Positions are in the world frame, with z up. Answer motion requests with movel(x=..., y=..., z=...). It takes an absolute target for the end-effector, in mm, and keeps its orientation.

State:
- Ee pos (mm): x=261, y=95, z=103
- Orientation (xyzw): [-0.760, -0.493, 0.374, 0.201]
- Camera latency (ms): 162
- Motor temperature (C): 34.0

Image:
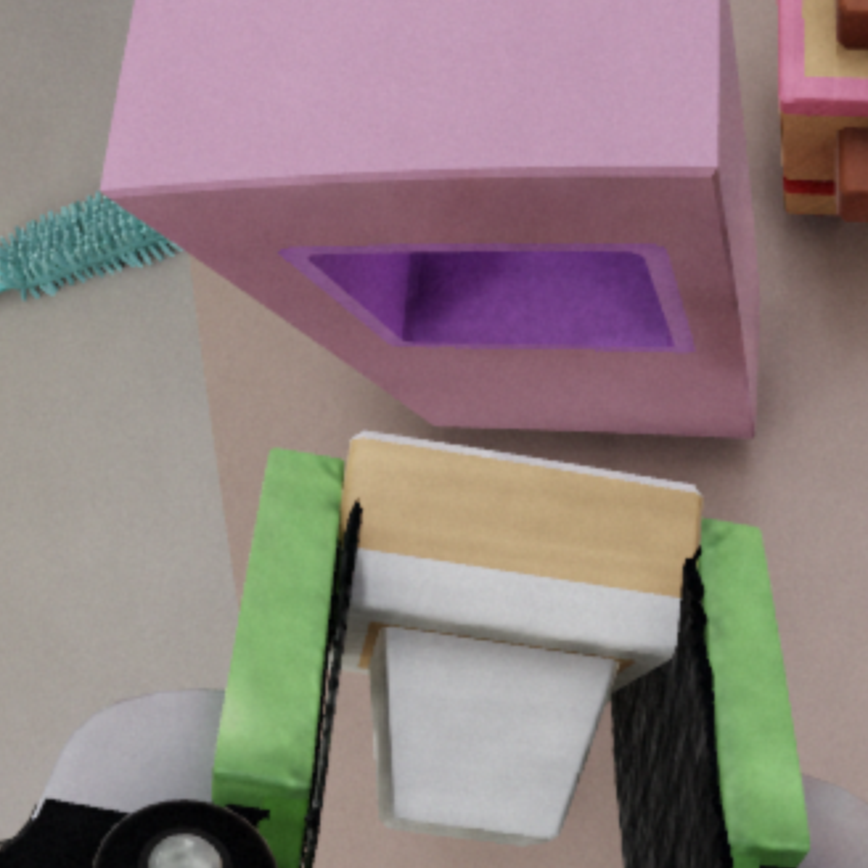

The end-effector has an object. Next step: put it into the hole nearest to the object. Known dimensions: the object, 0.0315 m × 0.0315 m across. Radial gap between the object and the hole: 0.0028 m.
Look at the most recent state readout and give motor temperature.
34.0 C
